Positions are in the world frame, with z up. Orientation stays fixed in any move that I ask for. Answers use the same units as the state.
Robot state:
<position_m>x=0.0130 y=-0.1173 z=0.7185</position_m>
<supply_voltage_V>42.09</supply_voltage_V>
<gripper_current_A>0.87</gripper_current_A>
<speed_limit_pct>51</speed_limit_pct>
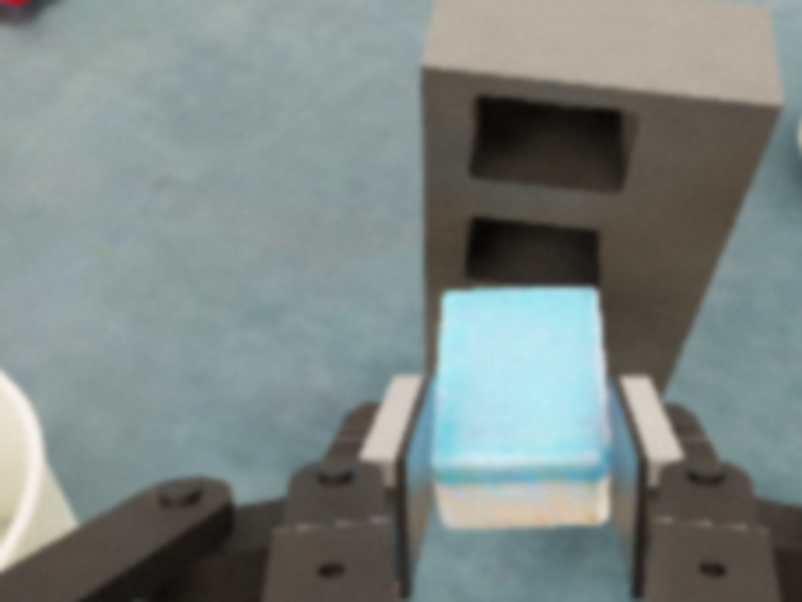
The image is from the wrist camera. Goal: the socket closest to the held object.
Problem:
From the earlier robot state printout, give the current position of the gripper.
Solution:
x=0.0130 y=-0.1173 z=0.7185
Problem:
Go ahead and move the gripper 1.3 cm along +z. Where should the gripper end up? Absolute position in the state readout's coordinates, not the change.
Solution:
x=0.0130 y=-0.1173 z=0.7315
